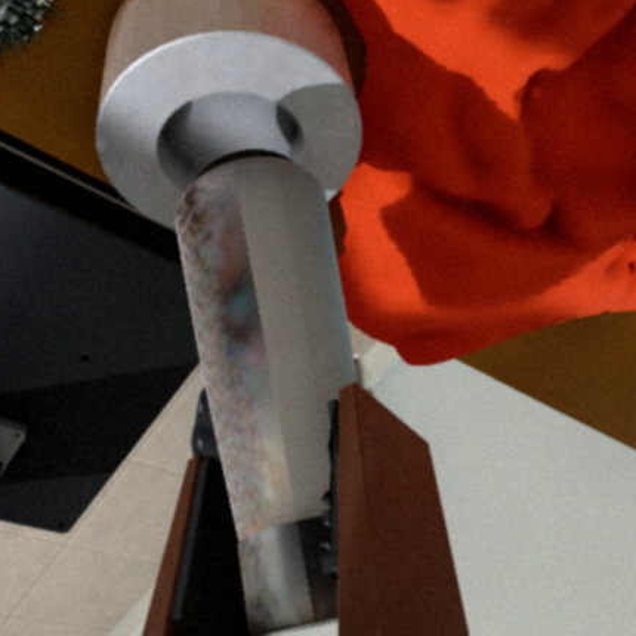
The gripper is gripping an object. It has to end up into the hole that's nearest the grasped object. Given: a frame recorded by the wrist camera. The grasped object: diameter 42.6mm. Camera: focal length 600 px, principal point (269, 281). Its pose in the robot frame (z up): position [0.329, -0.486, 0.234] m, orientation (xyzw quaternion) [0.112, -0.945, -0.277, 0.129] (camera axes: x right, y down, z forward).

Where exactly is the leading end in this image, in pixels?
(246, 187)
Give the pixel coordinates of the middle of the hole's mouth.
(231, 153)
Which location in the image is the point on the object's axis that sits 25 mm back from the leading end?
(259, 259)
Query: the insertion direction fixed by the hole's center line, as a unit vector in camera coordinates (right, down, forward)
[-0.07, -0.81, 0.58]
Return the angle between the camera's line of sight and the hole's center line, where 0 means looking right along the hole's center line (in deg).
42
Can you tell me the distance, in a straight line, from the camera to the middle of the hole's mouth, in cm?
19.9 cm
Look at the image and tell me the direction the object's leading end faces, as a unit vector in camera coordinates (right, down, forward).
[-0.16, -0.86, 0.49]
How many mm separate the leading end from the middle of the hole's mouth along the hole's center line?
24.3 mm
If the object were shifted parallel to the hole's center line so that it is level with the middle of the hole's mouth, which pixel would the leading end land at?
(242, 131)
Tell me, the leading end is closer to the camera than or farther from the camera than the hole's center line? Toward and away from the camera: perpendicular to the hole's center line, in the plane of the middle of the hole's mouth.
closer
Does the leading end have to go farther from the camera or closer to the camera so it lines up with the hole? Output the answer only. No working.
farther
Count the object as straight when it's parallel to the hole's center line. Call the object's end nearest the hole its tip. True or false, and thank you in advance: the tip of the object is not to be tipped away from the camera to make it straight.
False
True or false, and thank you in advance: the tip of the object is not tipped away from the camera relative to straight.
True
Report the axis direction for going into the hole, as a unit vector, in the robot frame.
[0.01, -0.36, -0.93]
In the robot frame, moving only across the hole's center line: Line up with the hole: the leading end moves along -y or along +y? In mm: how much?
8.9 mm +y
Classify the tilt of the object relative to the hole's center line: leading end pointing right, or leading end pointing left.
left
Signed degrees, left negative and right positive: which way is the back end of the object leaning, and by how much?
+5°
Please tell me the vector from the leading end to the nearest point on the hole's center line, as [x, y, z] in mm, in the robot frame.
[0.9, 8.9, -3.4]
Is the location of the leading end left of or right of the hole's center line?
right
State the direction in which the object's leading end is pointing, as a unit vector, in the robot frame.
[0.12, -0.41, -0.90]
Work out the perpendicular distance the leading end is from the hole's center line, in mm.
9.5
